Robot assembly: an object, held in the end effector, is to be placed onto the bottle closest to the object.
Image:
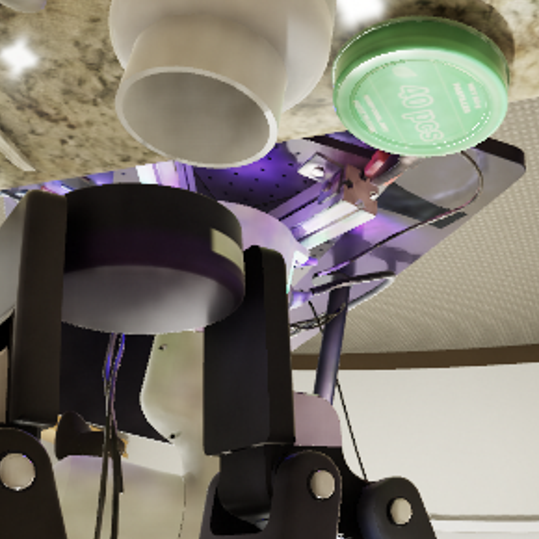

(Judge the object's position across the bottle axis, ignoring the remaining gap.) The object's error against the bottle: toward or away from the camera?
Away
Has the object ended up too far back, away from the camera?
Yes
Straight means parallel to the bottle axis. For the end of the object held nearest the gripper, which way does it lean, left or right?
right
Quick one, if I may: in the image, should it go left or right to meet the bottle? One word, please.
right
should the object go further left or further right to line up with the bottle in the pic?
further right
